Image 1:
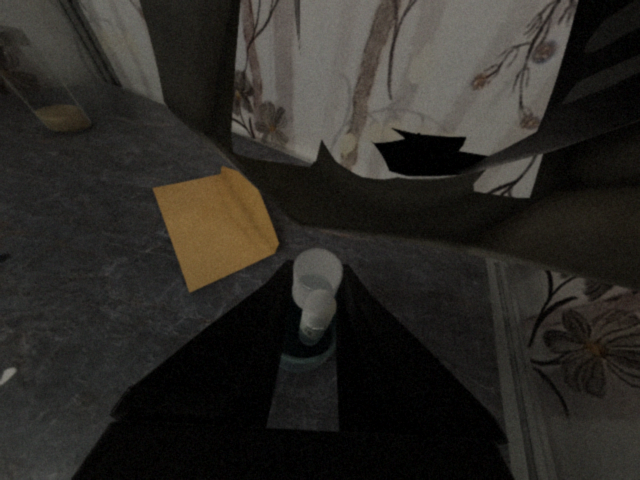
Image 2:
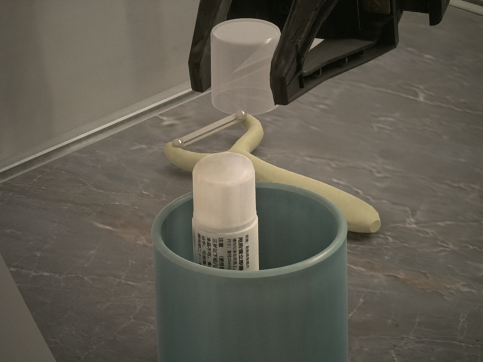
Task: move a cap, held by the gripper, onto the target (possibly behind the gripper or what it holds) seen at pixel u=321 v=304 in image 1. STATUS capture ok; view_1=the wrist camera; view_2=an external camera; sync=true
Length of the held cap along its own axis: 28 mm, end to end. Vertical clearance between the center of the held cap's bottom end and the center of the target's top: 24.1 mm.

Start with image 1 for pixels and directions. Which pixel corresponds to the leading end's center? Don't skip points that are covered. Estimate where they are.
(313, 291)
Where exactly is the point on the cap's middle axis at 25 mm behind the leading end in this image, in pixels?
(318, 270)
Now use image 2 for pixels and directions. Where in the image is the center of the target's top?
(225, 158)
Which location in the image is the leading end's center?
(246, 100)
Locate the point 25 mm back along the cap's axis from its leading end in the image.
(245, 37)
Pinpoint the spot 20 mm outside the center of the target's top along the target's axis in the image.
(223, 110)
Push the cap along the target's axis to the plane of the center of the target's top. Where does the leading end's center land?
(247, 159)
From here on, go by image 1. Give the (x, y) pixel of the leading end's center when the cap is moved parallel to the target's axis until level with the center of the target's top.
(309, 305)
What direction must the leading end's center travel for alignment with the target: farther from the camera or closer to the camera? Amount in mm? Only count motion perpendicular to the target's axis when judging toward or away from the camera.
Farther, 3.9 mm
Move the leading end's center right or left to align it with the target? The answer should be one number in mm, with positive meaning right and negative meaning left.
7.7
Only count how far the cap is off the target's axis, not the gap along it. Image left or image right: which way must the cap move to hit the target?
Image right
